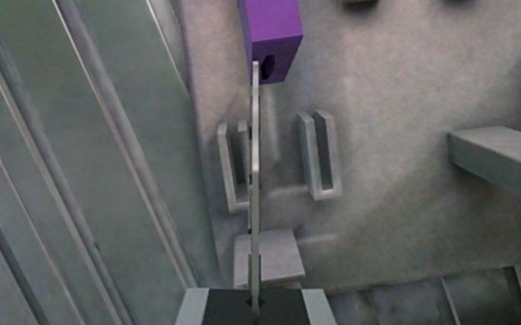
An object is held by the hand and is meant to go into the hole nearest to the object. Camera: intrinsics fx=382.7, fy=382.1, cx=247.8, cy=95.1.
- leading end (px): [254, 87]
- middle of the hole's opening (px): [267, 68]
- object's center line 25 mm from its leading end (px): [254, 163]
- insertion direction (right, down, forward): [-0.14, -0.97, 0.18]
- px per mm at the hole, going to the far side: 0.7
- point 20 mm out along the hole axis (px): [276, 127]
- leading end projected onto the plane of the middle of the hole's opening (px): [251, 66]
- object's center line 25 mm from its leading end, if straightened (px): [266, 166]

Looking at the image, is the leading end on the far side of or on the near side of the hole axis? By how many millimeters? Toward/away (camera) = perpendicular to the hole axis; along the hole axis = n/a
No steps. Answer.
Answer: 5.9 mm to the near side

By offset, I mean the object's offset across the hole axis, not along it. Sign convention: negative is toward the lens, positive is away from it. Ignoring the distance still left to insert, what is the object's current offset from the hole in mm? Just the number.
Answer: -5.9

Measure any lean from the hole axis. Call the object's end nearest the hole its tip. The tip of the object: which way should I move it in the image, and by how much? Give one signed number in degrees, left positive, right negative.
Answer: 7°

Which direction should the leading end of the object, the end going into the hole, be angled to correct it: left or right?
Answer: left

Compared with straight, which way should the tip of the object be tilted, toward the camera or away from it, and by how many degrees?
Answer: Toward the camera, 17°

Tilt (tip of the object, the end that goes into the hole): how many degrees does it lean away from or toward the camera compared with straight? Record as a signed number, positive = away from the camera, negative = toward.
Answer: 17°
